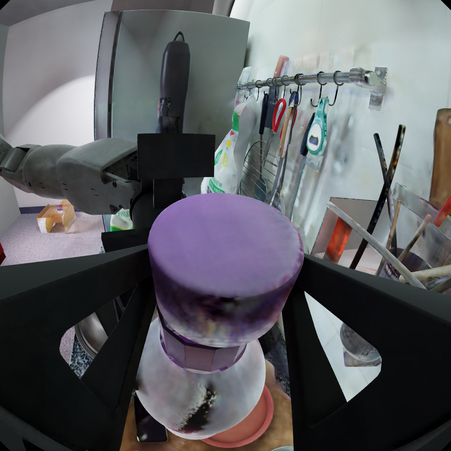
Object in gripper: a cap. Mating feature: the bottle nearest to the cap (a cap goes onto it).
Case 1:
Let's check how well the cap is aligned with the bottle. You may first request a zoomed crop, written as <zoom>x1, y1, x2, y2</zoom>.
<zoom>140, 200, 340, 400</zoom>
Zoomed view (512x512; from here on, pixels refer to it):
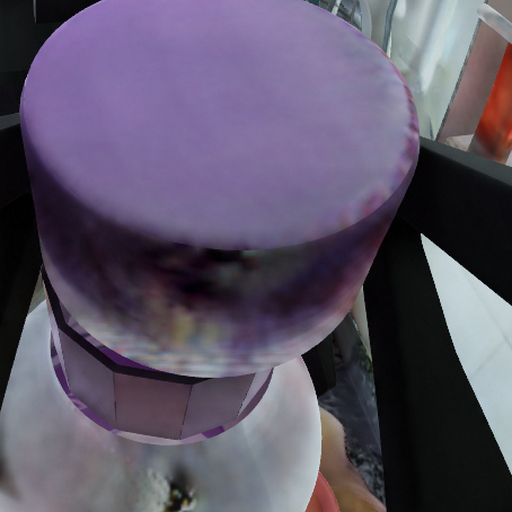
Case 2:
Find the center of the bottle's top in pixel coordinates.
(173, 268)
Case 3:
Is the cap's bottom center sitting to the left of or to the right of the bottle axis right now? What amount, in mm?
4.2 mm right
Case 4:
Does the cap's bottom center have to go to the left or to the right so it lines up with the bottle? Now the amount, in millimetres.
4.2 mm left
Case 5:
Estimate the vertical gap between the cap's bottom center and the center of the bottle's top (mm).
12.3
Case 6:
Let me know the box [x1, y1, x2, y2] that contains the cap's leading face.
[41, 110, 367, 378]
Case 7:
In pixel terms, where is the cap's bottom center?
(206, 222)
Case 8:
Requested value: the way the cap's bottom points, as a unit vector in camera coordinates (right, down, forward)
[-0.09, 0.79, 0.61]
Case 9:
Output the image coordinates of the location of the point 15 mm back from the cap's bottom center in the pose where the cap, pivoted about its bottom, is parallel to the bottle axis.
(219, 145)
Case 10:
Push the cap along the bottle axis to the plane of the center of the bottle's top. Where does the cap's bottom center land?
(198, 272)
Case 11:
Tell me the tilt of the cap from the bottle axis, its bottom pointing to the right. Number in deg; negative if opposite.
1.3
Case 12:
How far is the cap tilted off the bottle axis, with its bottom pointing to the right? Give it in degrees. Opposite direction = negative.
1.3
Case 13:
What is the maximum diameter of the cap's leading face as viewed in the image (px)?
327
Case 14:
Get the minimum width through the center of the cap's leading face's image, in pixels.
265
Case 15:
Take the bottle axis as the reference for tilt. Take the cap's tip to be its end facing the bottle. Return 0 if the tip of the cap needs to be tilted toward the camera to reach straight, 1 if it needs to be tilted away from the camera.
0
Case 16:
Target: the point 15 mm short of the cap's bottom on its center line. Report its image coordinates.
(215, 154)
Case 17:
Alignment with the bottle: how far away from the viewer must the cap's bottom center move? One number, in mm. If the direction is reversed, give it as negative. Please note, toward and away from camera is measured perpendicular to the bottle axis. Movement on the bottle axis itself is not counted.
0.0
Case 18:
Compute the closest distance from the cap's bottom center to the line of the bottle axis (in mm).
4.2
